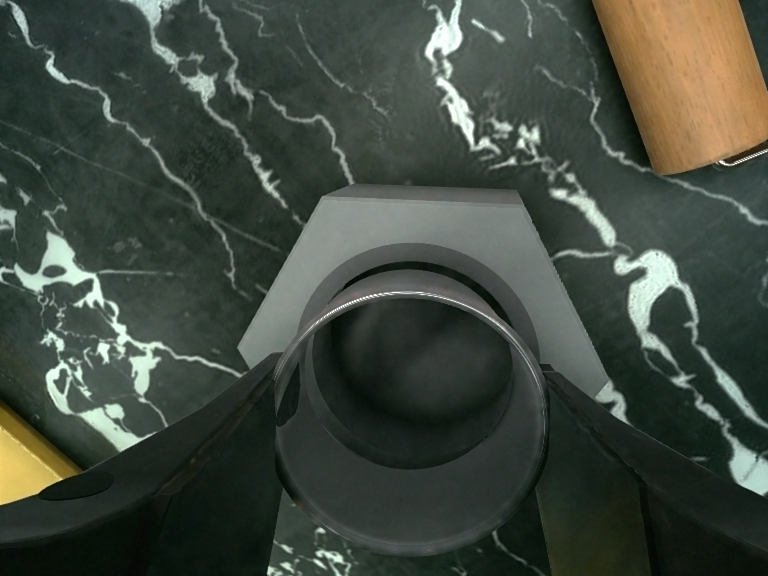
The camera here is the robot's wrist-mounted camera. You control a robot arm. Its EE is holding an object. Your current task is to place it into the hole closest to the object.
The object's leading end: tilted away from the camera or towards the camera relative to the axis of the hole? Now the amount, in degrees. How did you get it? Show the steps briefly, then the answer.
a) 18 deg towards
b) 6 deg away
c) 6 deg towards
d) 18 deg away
Leading end at (407, 373)
30 mm back along its center line: (407, 419)
If it were straight, that would be at (389, 427)
The difference has a component of 12.7 px towards the camera
At about 4.05 px/mm, that's 12.7 / 4.05 = 3.1 mm
Its back end leans asin(3.1 / 30) = 6° that way, so its leading end points away from the camera
Answer: b

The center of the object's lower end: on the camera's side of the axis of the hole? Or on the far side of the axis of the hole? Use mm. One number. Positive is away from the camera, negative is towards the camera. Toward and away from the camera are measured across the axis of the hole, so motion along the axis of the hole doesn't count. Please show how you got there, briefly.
Leading end at (407, 373), hole at (413, 363)
Gap along the axis ≈ 7.9 mm
Pushed straight in, it lands at (411, 362)
Its miss has a component of 0.5 px towards the camera
Scale that way ≈ 3.27 px/mm
Offset = 0.5 / 3.27 = 0.2 mm
Answer: -0.2

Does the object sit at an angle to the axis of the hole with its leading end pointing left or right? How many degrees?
left, 6 deg

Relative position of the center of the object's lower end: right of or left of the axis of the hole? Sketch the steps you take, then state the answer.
Leading end at (407, 373), hole at (413, 363)
Gap along the axis ≈ 7.9 mm
Pushed straight in, it lands at (411, 362)
Its miss has a component of 2.3 px left
Scale that way ≈ 3.56 px/mm
Offset = 2.3 / 3.56 = 0.6 mm
Answer: left
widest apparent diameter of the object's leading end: 211 px
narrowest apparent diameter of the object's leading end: 200 px
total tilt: 8 deg
